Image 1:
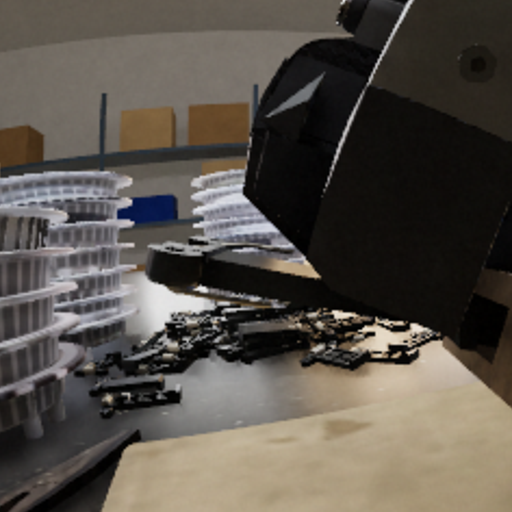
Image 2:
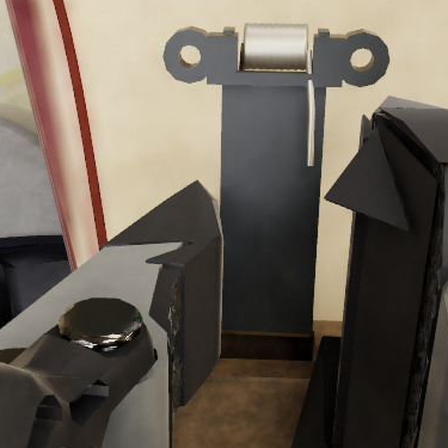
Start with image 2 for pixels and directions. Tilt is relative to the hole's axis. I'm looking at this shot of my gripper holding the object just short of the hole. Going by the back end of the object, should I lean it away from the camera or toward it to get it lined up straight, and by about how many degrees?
Toward the camera, 5°

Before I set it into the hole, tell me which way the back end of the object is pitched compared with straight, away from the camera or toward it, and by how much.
Away from the camera by 5°

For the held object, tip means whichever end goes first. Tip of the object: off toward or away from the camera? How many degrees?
Toward, 5°
